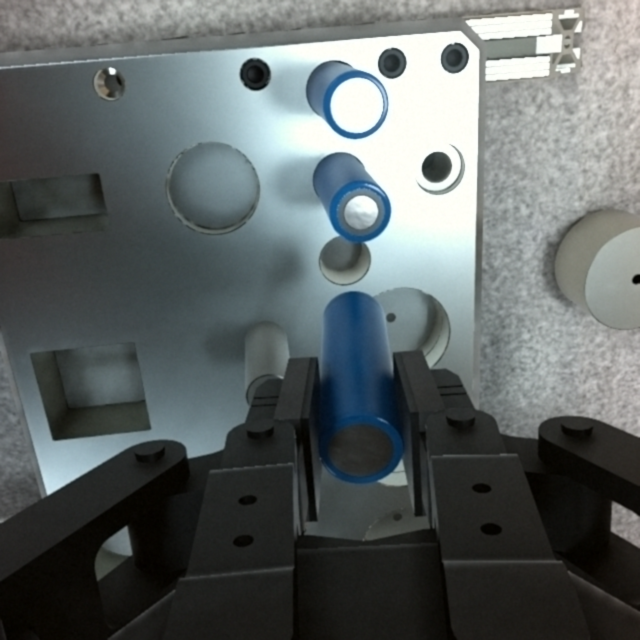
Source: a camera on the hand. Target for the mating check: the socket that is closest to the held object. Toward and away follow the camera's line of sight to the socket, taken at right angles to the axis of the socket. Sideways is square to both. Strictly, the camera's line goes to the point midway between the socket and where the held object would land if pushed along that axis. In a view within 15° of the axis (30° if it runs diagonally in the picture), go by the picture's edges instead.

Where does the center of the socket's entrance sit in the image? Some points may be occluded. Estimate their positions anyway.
[345, 260]
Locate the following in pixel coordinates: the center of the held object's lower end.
[353, 318]
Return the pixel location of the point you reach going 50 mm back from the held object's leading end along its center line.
[358, 414]
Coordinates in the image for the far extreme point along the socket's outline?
[354, 282]
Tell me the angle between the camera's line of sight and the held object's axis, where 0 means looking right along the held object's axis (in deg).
26°
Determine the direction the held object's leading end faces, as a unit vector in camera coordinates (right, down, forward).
[0.02, -0.44, 0.90]
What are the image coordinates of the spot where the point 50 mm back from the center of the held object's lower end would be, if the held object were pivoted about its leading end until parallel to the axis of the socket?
[386, 402]
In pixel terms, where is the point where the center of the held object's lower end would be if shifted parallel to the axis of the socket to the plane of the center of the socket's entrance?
[331, 261]
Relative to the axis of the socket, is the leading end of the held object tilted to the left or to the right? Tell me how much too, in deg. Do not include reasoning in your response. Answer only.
Right, 8°
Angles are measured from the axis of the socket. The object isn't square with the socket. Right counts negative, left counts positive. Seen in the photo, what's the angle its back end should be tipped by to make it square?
-8°
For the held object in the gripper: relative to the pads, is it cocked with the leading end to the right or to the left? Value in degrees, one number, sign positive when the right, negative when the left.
0
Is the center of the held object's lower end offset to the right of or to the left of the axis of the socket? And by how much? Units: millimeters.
Left, 5 mm
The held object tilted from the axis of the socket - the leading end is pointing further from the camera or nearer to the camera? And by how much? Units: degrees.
Nearer, 1°
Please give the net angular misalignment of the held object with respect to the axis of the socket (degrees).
8°
